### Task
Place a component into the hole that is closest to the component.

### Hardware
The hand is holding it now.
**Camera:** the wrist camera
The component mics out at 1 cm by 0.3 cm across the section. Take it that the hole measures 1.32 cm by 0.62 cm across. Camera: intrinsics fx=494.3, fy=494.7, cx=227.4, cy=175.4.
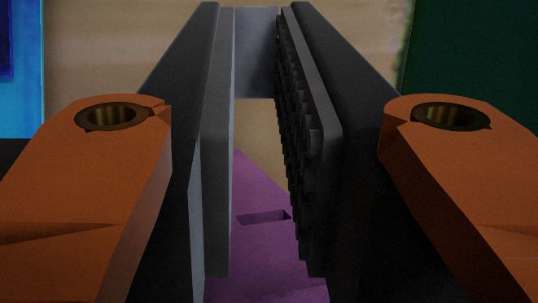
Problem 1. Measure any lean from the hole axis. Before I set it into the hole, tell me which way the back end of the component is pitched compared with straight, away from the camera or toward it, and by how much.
Away from the camera by 10°

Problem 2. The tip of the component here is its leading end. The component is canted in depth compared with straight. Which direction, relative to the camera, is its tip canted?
Toward the camera

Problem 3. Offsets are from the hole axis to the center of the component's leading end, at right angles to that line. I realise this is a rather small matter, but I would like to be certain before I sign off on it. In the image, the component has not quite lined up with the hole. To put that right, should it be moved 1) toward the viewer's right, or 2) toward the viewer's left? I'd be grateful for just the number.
1

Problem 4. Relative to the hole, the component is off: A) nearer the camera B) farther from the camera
A

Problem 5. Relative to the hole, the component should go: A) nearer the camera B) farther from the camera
B

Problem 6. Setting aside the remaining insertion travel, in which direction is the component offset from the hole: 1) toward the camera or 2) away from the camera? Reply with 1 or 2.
1
